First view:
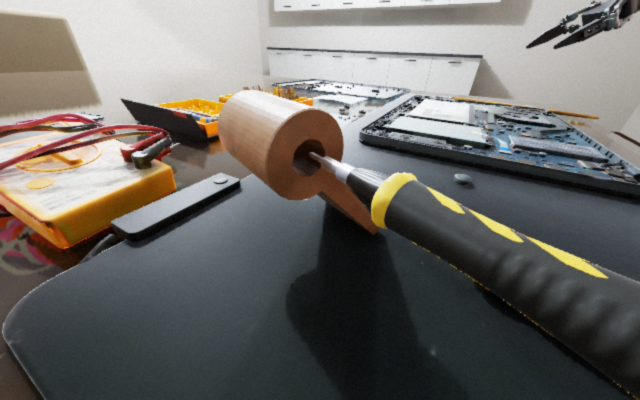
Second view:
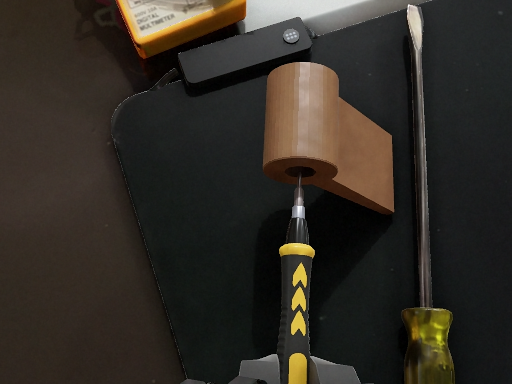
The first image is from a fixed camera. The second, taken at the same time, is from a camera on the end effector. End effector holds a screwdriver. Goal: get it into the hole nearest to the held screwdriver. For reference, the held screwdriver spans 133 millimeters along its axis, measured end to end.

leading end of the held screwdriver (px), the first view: (309, 153)
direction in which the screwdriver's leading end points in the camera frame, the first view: [-0.61, -0.45, 0.65]
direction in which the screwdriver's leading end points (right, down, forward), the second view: [0.06, -0.95, 0.31]
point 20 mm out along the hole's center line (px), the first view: (349, 180)
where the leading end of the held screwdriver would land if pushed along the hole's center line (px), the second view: (299, 170)
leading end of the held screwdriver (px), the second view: (299, 170)
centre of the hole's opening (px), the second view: (300, 172)
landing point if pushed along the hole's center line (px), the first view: (308, 152)
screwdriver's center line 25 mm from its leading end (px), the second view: (297, 226)
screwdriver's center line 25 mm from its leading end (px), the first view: (362, 182)
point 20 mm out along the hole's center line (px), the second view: (299, 215)
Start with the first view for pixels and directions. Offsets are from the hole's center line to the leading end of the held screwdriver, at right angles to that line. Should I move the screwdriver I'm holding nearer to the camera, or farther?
I should move it farther.
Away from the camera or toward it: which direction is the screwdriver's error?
Toward the camera.
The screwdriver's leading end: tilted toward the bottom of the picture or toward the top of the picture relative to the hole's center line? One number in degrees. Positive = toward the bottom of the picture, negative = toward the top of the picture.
-1.0
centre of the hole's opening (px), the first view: (309, 158)
